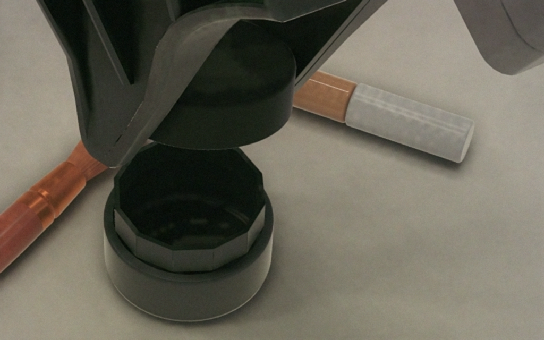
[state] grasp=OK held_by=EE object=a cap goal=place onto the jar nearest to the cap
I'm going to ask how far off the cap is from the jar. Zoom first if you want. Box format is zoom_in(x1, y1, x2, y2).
zoom_in(30, 10, 360, 340)
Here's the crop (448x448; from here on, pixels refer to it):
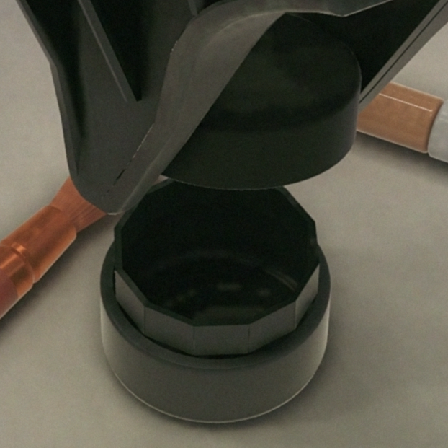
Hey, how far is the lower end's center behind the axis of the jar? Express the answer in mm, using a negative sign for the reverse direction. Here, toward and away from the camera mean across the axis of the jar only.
+2.0
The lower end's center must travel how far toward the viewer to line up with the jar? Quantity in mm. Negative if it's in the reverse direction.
+2.0
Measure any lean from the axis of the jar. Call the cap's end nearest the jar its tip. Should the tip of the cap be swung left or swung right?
It should be swung right.
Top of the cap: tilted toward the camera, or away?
Away
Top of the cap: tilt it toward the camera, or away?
Toward
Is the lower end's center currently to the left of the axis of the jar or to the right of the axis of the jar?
Right
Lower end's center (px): [231, 123]
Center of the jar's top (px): [215, 245]
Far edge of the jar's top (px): [217, 167]
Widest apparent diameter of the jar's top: 205 px
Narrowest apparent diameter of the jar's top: 157 px
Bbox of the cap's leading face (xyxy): [105, 61, 356, 191]
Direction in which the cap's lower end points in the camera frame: [-0.08, 0.83, 0.55]
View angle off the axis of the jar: 40 degrees
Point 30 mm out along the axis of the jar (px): [217, 143]
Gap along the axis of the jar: 33.5 mm
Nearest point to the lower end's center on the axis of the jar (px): [218, 131]
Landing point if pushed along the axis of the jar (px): [228, 237]
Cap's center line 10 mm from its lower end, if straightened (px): [231, 87]
